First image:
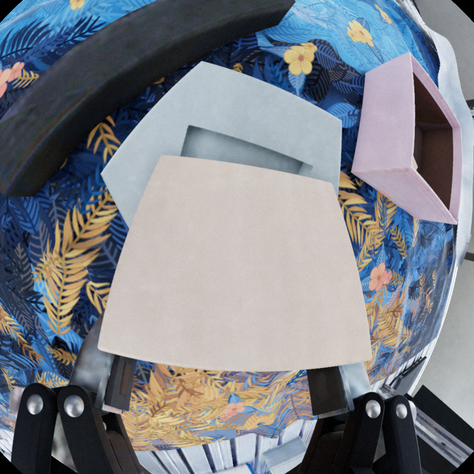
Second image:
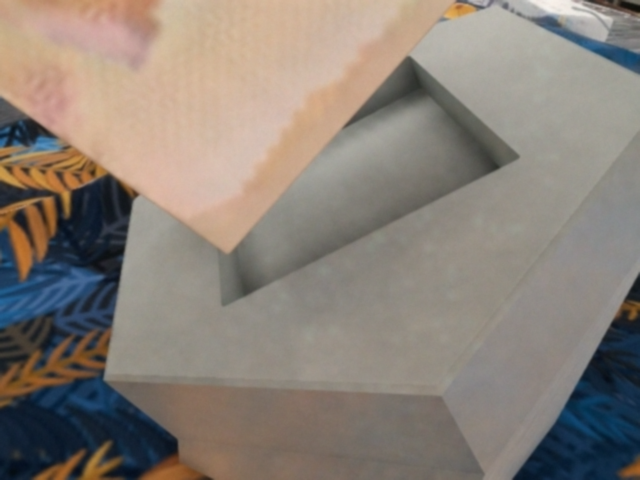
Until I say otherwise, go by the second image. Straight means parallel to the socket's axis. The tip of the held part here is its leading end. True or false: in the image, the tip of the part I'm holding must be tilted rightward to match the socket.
False

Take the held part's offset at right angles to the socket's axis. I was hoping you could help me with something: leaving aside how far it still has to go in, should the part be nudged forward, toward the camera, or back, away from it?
forward

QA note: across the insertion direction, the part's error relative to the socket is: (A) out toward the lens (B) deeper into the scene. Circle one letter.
B

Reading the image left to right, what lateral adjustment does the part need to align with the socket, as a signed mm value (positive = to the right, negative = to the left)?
-0.8 mm
